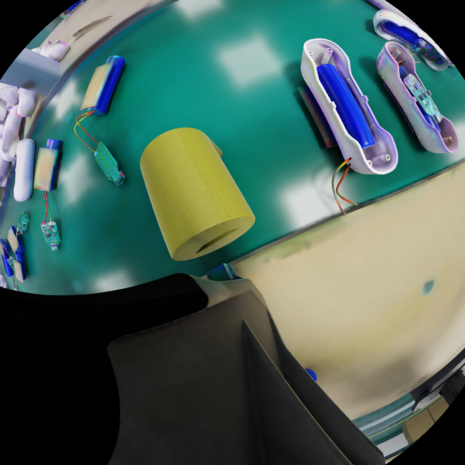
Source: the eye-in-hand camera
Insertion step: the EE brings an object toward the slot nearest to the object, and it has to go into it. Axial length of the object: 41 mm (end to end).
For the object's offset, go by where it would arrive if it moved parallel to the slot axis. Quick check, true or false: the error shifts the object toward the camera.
False

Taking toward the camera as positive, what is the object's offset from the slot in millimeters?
-6.6 mm

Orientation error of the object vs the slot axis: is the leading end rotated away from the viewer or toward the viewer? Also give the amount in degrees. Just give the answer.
Toward, 1.2°

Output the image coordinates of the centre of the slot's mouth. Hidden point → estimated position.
(214, 240)

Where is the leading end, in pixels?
(216, 267)

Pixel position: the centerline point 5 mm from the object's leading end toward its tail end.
(221, 278)

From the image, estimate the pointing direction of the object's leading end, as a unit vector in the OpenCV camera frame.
[-0.44, -0.87, 0.22]

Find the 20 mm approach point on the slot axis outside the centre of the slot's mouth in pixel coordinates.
(237, 285)

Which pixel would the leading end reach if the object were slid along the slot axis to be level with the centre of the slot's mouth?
(207, 248)
